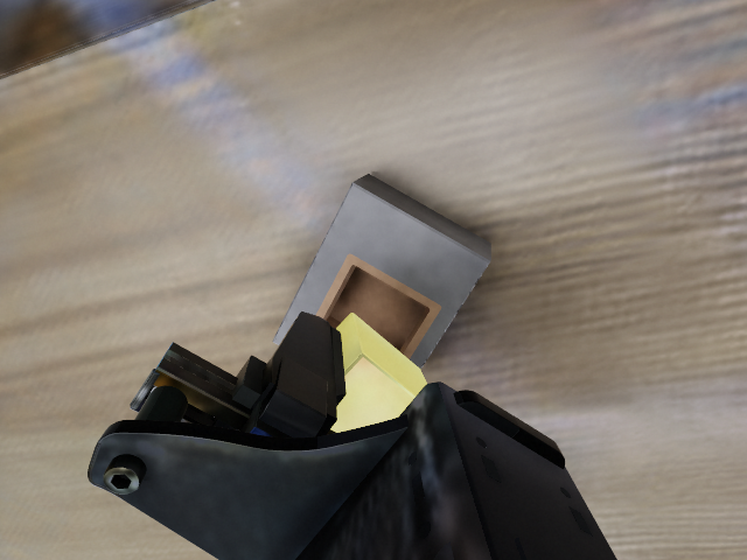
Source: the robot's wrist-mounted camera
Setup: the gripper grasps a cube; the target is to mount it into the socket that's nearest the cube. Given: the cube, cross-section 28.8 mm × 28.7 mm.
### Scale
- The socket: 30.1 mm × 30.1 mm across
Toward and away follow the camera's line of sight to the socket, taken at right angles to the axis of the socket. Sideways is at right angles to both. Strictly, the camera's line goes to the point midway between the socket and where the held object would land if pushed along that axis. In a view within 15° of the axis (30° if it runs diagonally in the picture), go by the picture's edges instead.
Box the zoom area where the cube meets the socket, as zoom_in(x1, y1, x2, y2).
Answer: zoom_in(260, 200, 520, 460)
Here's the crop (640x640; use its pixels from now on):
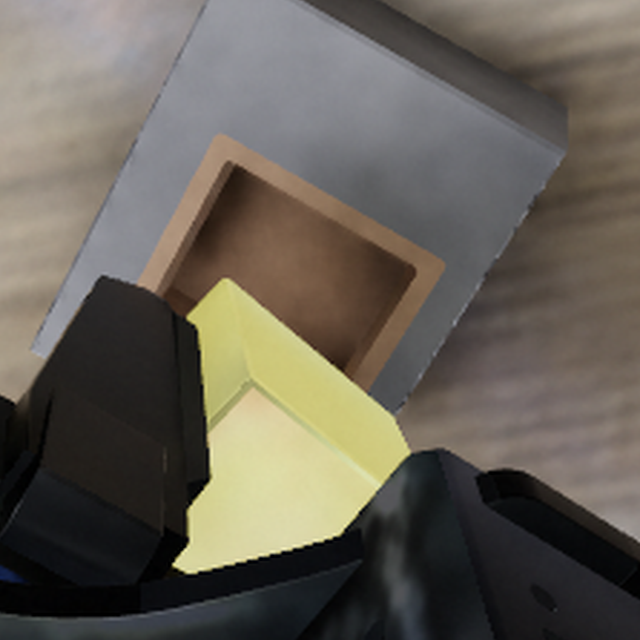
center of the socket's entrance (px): [272, 301]
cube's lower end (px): [232, 432]
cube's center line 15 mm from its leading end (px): [243, 489]
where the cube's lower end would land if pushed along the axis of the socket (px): [278, 342]
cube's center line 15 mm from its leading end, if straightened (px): [200, 493]
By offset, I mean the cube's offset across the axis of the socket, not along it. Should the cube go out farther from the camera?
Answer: No
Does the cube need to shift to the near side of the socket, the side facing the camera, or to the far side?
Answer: near
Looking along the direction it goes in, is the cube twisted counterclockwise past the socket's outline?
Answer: No.
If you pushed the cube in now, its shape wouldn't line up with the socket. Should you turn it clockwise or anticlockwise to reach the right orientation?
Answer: Turn it anticlockwise.
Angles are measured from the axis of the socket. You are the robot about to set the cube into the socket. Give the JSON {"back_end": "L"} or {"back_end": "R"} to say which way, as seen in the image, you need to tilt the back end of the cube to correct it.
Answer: {"back_end": "L"}
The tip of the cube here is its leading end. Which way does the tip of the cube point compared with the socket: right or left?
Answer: Left
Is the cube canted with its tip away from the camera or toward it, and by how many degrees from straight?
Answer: Tip away from the camera, 11°
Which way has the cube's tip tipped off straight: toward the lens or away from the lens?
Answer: Away from the lens, by 11°.
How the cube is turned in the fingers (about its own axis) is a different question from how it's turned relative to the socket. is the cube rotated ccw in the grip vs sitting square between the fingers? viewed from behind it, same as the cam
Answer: no
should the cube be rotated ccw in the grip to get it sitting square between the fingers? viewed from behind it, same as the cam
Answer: yes
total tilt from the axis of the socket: 19°
